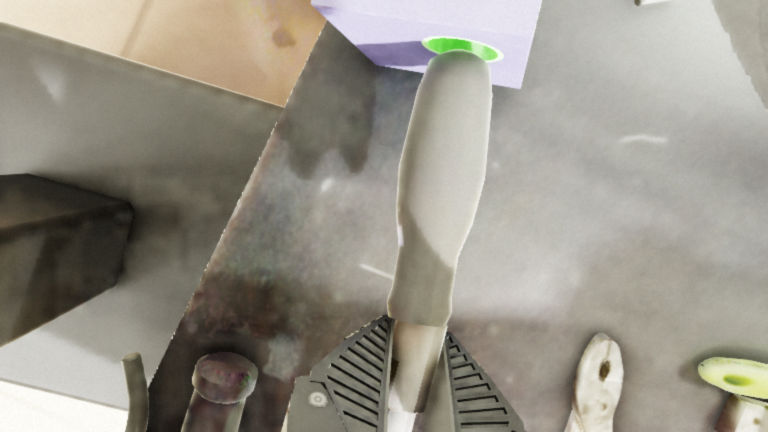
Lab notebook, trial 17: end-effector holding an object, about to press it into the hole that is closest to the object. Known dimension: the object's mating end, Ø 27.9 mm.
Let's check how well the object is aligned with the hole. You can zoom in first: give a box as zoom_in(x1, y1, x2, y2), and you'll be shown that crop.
zoom_in(260, 0, 650, 390)
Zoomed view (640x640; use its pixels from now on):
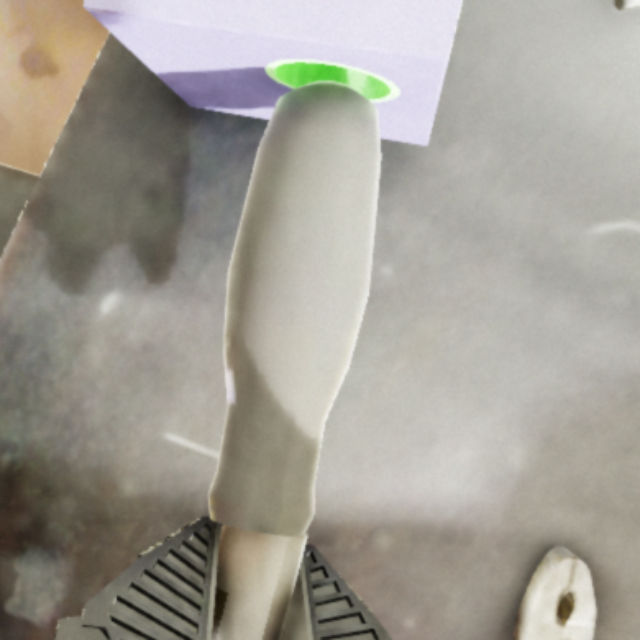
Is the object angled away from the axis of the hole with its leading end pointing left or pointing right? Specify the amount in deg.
1.2° left
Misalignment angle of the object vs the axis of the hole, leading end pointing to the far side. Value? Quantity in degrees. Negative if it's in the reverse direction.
+12.9
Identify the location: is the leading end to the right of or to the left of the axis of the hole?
right
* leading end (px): [331, 93]
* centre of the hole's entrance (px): [331, 82]
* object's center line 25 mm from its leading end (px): [312, 190]
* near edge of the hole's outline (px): [335, 65]
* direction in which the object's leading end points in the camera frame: [0.21, -0.97, 0.10]
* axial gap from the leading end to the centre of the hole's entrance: 2 mm
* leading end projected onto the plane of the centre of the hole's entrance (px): [333, 84]
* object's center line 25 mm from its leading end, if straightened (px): [308, 195]
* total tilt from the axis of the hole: 13.0°
